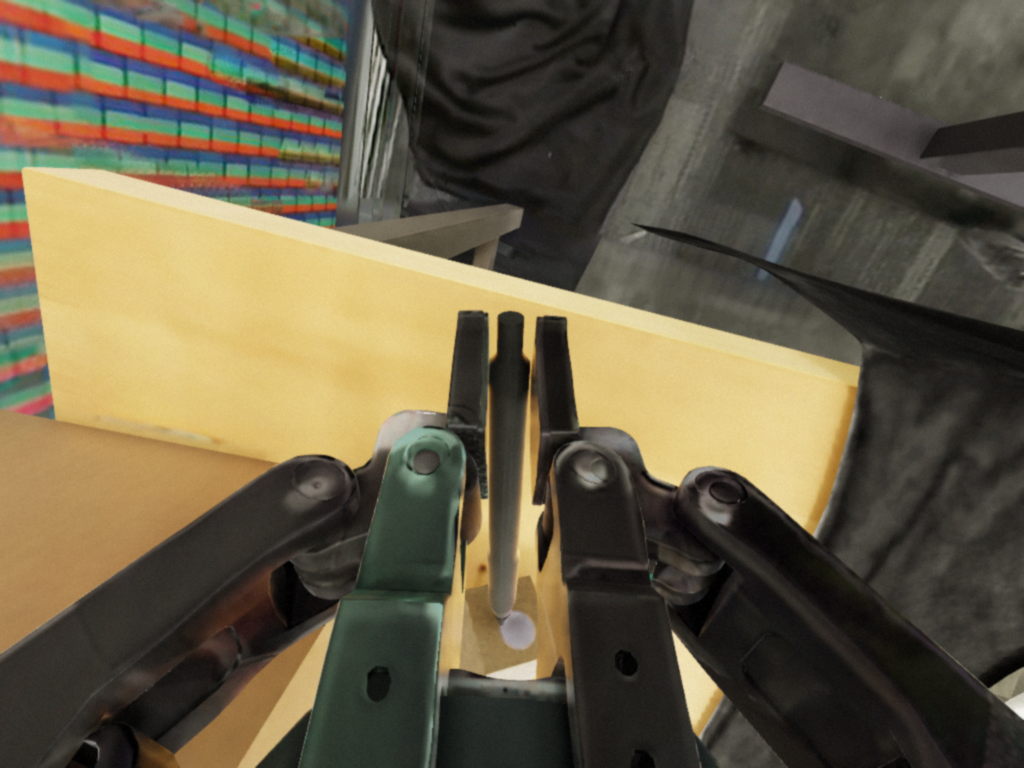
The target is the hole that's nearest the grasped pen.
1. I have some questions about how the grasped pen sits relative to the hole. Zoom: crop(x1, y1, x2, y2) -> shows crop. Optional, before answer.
crop(450, 560, 570, 680)
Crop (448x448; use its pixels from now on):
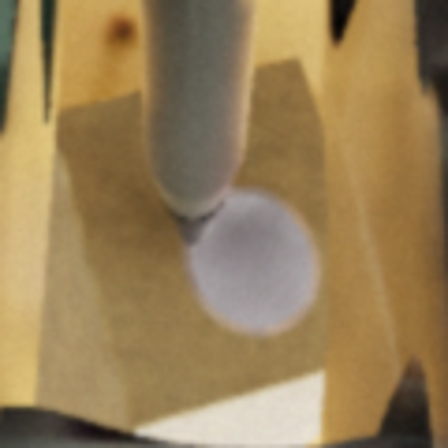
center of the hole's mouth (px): [251, 259]
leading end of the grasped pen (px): [192, 236]
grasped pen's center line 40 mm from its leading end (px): [199, 25]
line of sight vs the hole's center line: 27.6°
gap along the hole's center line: 3.1 mm
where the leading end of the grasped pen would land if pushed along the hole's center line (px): [183, 247]
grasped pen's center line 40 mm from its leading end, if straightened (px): [317, 67]
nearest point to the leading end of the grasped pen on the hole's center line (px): [260, 248]
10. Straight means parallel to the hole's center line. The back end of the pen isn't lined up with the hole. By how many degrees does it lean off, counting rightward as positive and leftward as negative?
-15.9°
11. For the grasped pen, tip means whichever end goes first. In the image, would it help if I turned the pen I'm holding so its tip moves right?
No
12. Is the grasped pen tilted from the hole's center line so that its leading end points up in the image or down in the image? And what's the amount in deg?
down, 4.6°
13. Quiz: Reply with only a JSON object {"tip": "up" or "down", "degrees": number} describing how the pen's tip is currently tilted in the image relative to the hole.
{"tip": "down", "degrees": 4.6}
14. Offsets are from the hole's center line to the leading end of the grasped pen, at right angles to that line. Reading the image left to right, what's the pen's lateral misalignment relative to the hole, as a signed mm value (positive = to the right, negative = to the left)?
-7.7 mm
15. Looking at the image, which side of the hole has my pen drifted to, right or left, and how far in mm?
Left, 7.7 mm
